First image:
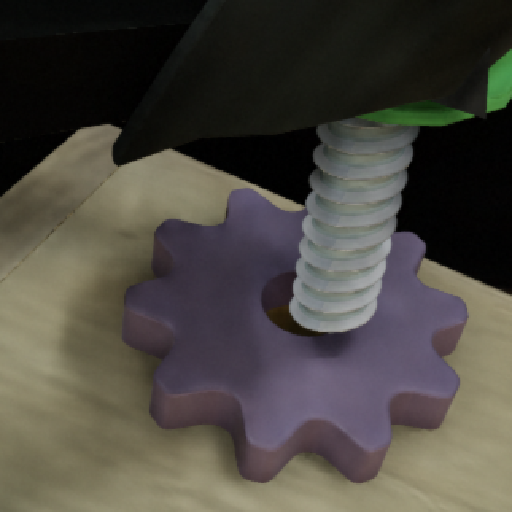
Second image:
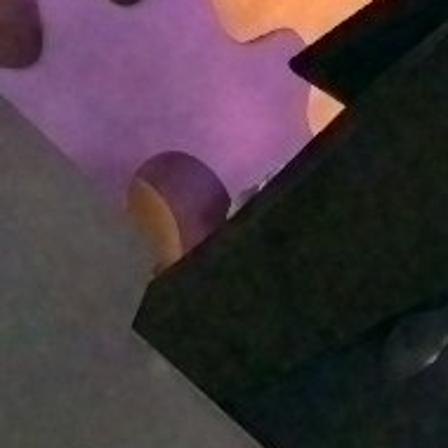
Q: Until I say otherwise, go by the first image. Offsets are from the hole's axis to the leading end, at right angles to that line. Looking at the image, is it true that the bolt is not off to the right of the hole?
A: No

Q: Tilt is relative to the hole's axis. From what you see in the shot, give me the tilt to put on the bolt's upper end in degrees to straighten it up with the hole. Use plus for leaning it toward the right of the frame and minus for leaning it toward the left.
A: 3.5°

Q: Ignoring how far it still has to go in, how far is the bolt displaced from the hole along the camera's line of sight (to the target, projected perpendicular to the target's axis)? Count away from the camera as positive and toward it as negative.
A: -5.4 mm

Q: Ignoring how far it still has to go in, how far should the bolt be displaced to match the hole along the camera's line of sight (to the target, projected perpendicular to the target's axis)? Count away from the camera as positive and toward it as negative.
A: +5.4 mm
